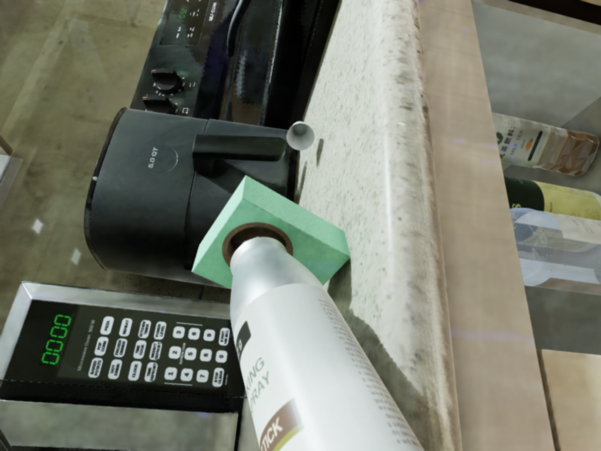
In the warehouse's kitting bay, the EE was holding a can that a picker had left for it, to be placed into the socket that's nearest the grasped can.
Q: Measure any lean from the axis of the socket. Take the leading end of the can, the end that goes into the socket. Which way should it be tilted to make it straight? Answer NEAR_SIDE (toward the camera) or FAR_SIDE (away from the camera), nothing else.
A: NEAR_SIDE
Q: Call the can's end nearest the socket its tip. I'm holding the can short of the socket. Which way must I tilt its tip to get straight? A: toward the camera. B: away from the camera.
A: A
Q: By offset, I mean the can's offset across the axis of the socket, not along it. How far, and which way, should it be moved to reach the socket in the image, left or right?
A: 1.5 mm right
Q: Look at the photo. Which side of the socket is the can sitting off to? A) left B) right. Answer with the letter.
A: A
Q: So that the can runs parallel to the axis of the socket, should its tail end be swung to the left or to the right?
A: left
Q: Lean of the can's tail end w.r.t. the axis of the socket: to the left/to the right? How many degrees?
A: right, 16°
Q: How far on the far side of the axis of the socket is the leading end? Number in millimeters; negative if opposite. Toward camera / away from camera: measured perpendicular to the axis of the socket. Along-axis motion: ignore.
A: -5.3
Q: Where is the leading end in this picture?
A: (255, 253)
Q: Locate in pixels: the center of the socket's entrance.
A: (257, 251)
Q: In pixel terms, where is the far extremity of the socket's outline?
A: (255, 274)
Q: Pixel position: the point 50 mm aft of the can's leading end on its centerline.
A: (276, 304)
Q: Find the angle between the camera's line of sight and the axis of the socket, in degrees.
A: 38°
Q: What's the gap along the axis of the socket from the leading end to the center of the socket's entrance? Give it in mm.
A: 8.6 mm
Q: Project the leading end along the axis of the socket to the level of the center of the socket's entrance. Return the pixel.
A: (256, 245)
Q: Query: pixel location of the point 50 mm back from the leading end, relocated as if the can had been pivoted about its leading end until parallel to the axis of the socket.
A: (250, 311)
